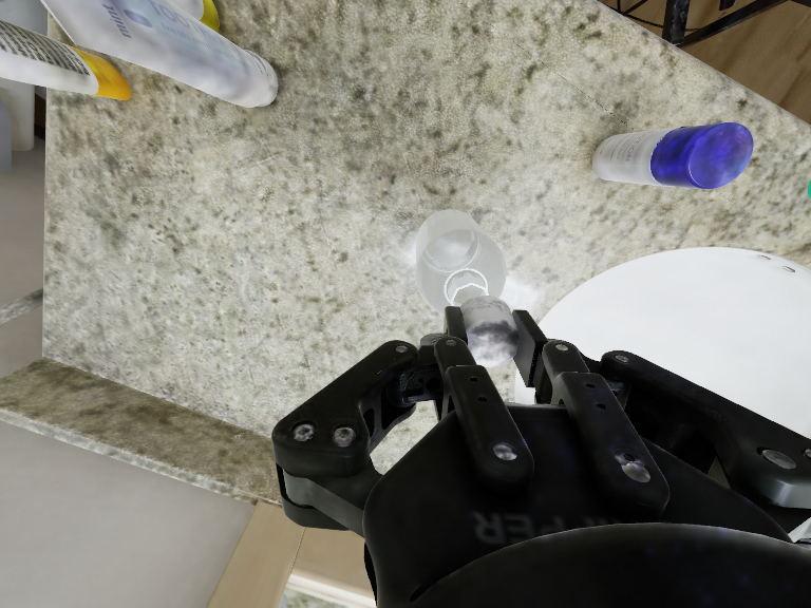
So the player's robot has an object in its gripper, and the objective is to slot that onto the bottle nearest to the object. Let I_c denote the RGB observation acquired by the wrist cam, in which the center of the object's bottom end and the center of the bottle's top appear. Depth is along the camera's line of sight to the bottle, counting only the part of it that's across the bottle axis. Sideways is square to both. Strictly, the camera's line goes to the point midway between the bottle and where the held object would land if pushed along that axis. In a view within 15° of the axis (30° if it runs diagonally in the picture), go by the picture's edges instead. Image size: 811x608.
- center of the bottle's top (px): (470, 302)
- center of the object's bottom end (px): (483, 319)
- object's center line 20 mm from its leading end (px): (488, 343)
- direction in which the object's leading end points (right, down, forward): [0.06, -0.53, 0.84]
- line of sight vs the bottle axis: 23°
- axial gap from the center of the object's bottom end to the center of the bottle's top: 20.5 mm
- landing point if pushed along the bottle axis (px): (476, 304)
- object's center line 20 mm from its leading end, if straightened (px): (490, 337)
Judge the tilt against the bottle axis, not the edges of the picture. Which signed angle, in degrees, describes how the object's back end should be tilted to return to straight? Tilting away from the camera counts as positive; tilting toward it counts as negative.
-9°
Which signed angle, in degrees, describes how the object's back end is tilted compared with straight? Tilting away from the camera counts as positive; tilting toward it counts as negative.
+9°
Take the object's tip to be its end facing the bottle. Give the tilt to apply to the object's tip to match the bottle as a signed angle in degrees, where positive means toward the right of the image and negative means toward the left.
-5°
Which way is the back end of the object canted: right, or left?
It's canted left.
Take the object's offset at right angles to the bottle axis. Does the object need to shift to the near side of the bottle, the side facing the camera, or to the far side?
near
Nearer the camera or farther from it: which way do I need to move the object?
Nearer the camera.
